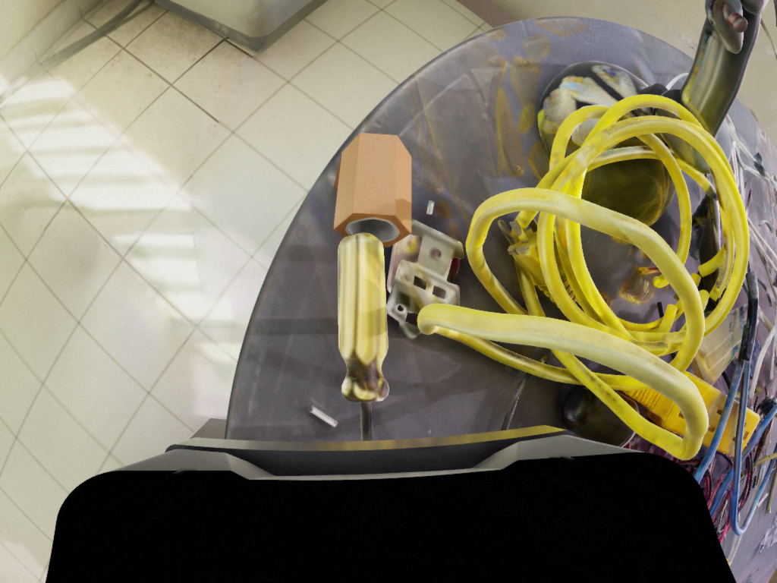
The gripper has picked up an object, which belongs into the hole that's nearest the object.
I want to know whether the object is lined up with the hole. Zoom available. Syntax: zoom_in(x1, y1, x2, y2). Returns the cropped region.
zoom_in(200, 160, 430, 390)
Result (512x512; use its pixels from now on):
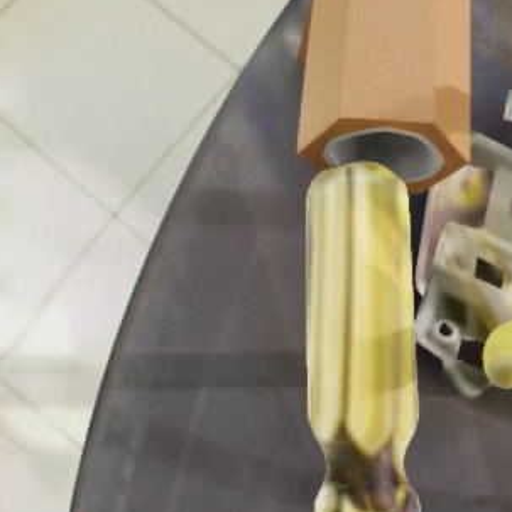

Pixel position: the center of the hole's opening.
[383, 158]

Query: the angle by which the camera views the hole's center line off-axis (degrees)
61°

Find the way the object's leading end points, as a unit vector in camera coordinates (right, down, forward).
[-0.05, -0.95, 0.32]

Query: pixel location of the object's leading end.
[356, 171]

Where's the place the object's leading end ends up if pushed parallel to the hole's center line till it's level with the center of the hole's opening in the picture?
[357, 157]

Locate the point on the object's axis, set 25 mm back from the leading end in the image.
[360, 302]

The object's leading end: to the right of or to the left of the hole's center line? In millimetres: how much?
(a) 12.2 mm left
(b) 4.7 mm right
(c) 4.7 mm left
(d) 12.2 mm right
c

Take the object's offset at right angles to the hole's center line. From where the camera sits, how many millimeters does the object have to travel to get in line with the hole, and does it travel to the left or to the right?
4.7 mm, to the right
